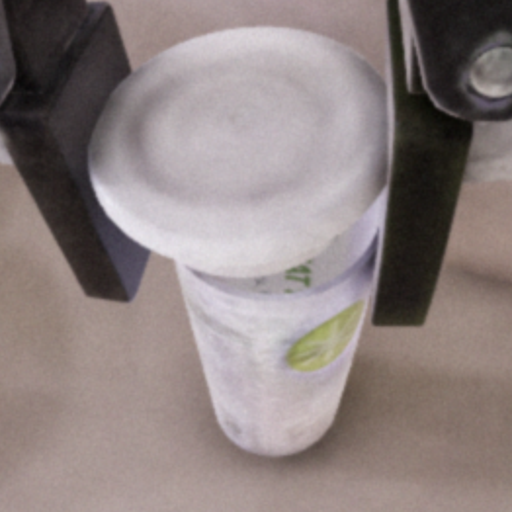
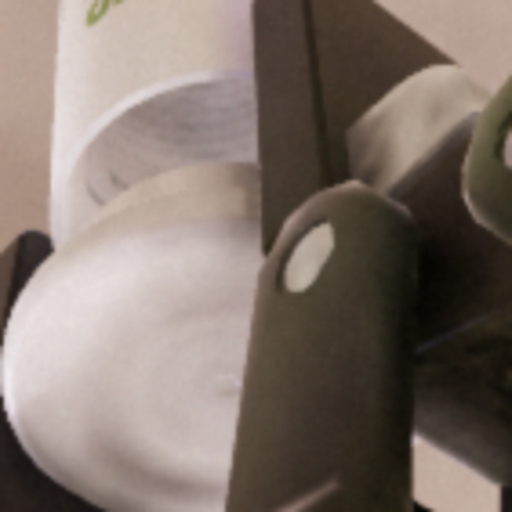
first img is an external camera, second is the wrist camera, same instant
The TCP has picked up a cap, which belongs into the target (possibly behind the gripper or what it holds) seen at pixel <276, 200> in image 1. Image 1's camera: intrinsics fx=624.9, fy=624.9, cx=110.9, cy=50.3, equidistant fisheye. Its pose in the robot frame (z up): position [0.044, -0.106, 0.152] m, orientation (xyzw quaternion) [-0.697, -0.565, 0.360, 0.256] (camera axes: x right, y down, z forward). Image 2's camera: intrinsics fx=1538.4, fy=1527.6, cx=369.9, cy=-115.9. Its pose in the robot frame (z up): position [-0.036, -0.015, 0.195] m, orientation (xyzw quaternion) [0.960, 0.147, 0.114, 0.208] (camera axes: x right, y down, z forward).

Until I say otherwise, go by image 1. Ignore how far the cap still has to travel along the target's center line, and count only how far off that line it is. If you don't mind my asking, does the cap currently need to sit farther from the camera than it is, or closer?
farther
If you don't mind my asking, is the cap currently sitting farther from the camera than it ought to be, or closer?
closer
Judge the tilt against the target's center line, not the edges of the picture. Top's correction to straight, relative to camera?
2.8° toward the camera.
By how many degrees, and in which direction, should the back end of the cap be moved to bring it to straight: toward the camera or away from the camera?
2.8°, toward the camera
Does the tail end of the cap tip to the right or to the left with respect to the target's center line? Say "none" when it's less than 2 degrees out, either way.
left
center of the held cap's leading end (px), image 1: (250, 181)
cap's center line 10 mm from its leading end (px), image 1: (240, 123)
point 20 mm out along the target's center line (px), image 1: (271, 89)
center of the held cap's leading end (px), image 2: (225, 291)
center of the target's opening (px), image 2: (222, 212)
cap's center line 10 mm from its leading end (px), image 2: (226, 377)
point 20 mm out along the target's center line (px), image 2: (240, 374)
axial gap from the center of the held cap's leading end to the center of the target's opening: 6.4 mm
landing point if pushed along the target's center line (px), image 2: (220, 244)
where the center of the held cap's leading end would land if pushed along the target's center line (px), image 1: (252, 211)
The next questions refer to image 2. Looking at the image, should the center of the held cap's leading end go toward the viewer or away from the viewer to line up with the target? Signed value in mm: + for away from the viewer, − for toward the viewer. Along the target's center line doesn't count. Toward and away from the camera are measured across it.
-3.5
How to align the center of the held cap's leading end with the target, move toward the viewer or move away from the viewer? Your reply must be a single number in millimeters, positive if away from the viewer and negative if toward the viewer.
-3.5
